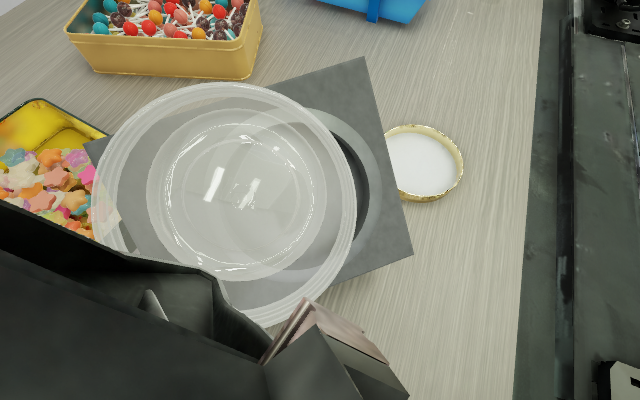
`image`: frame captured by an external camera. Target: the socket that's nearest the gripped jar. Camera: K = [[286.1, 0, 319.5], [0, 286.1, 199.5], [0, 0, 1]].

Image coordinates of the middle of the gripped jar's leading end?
(242, 196)
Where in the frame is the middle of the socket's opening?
(297, 200)
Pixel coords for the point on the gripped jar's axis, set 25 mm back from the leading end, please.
(240, 203)
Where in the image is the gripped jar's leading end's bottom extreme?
(247, 269)
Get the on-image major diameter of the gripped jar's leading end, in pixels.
160
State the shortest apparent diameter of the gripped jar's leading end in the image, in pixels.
152
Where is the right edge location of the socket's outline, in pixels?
(369, 197)
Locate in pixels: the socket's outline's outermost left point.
(218, 203)
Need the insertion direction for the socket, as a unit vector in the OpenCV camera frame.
[-0.17, -0.21, 0.96]
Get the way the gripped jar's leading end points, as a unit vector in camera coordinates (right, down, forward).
[-0.22, -0.14, 0.97]
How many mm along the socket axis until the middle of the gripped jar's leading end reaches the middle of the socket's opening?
Hard to tell from nearly end-on: roughly 2 to 18 mm. A look from the side would help.
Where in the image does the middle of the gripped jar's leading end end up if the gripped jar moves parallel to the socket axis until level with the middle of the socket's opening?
(244, 192)
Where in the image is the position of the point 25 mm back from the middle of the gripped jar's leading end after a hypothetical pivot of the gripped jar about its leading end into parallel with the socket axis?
(237, 208)
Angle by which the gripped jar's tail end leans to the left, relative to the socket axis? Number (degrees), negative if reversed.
-3
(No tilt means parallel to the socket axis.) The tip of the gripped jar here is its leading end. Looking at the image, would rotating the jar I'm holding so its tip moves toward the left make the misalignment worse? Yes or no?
Yes
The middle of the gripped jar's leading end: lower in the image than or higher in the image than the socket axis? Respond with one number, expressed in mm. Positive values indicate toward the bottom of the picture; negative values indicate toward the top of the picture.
-5
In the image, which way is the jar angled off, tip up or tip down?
Tip down
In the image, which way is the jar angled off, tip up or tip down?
Tip down
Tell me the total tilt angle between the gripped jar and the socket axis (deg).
5
